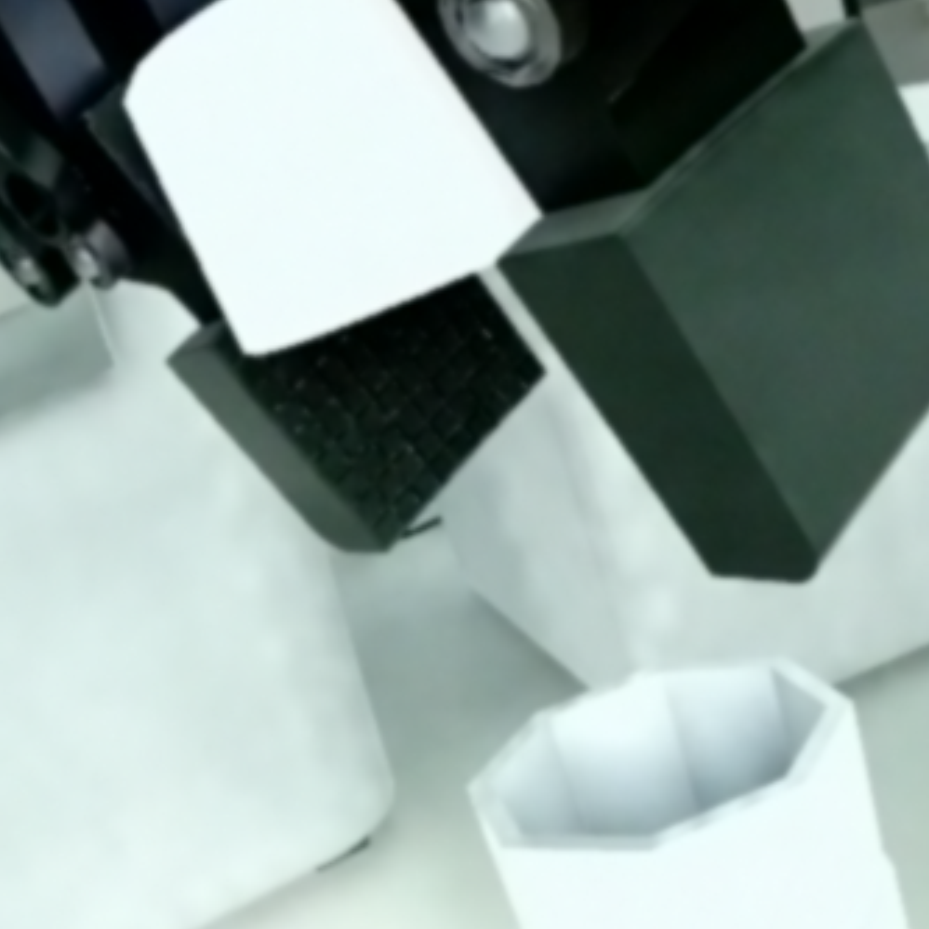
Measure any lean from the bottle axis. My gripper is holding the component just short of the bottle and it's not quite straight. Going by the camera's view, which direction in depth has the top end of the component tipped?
Toward the camera
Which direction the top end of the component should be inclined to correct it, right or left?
It should be inclined to the right.
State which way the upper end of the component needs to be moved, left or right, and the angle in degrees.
Right, 7 degrees
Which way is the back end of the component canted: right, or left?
It's canted left.
